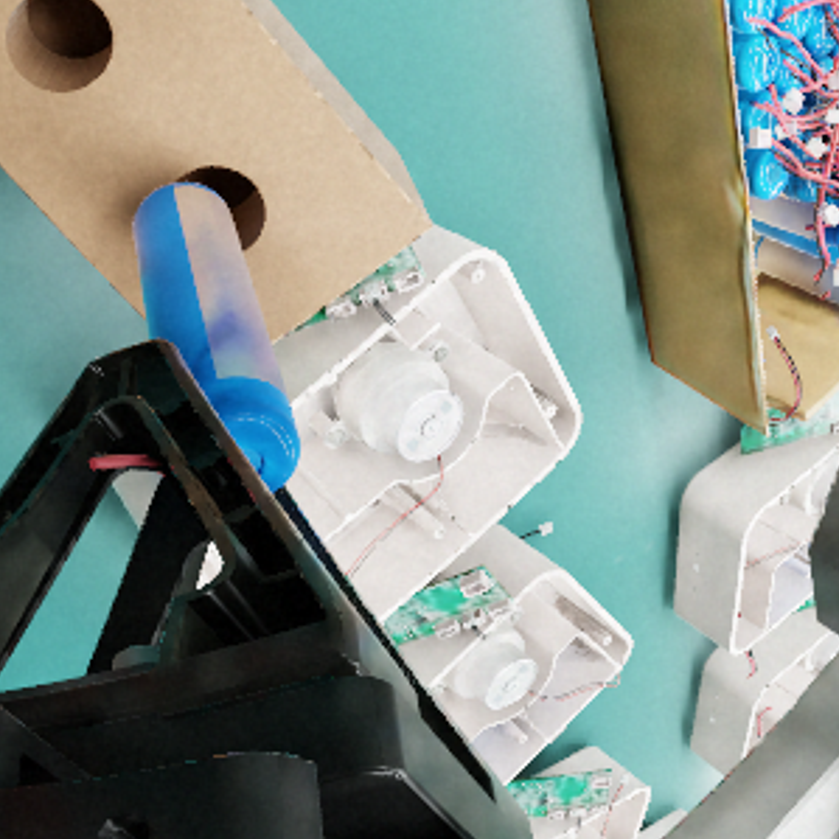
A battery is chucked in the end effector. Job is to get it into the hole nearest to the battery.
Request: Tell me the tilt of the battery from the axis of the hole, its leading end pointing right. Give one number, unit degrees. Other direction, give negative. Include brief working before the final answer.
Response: Leading end at (181, 222)
50 mm back along its center line: (221, 394)
If it were straight, that would be at (172, 360)
The difference has a component of 49.6 px right
At about 6.91 px/mm, that's 49.6 / 6.91 = 7.2 mm
Its back end leans asin(7.2 / 50) = 8° that way, so its leading end points left
Answer: -8
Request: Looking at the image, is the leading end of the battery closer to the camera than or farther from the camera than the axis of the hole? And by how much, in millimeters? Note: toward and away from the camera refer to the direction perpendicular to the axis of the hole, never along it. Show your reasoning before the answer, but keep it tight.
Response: Leading end at (181, 222), hole at (213, 214)
Gap along the axis ≈ 4.9 mm
Pushed straight in, it lands at (182, 211)
Its miss has a component of 1.9 px closer to the camera
Scale that way ≈ 4.76 px/mm
Offset = 1.9 / 4.76 = 0.4 mm
Answer: Closer, 0.4 mm
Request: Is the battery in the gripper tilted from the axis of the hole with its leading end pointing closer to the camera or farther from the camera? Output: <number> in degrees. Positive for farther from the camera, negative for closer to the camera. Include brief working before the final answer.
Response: Leading end at (181, 222)
50 mm back along its center line: (221, 394)
If it were straight, that would be at (172, 360)
The difference has a component of 36.0 px farther from the camera
At about 5.65 px/mm, that's 36.0 / 5.65 = 6.4 mm
Its back end leans asin(6.4 / 50) = 7° that way, so its leading end points closer to the camera
Answer: -7
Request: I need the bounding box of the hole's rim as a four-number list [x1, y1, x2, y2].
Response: [161, 166, 266, 260]
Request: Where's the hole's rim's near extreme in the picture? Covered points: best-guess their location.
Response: (215, 165)
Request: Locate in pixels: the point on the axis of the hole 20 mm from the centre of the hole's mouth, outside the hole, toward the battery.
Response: (213, 260)
